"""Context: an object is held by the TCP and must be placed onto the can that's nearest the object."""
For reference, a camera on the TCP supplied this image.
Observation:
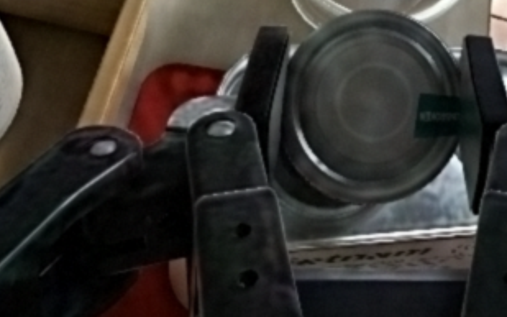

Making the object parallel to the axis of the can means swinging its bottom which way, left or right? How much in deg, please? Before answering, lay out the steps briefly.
Bottom at [369, 108]
10 mm back along its center line: [373, 102]
If it were straight, that would be at [382, 93]
The difference has a component of 7.4 px left
At about 4.15 px/mm, that's 7.4 / 4.15 = 1.8 mm
Its back end leans asin(1.8 / 10) = 10° that way, so its bottom points right
Answer: 10° left
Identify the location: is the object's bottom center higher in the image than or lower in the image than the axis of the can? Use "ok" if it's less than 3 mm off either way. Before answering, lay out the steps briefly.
Bottom at [369, 108], can at [337, 126]
Gap along the axis ≈ 40.8 mm
Pushed straight on, it lands at [325, 162]
Its miss has a component of 37.4 px down in the image
Scale that way ≈ 3.52 px/mm
Offset = 37.4 / 3.52 = 10.6 mm
Answer: Lower
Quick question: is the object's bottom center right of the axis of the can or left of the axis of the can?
Left
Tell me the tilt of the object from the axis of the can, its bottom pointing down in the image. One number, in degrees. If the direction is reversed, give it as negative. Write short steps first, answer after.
Bottom at [369, 108]
10 mm back along its center line: [373, 102]
If it were straight, that would be at [382, 93]
The difference has a component of 10.2 px down in the image
At about 4.13 px/mm, that's 10.2 / 4.13 = 2.5 mm
Its back end leans asin(2.5 / 10) = 14° that way, so its bottom points up in the image
Answer: -14
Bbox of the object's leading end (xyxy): [278, 21, 455, 204]
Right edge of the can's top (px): [400, 136]
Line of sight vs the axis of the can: 25°
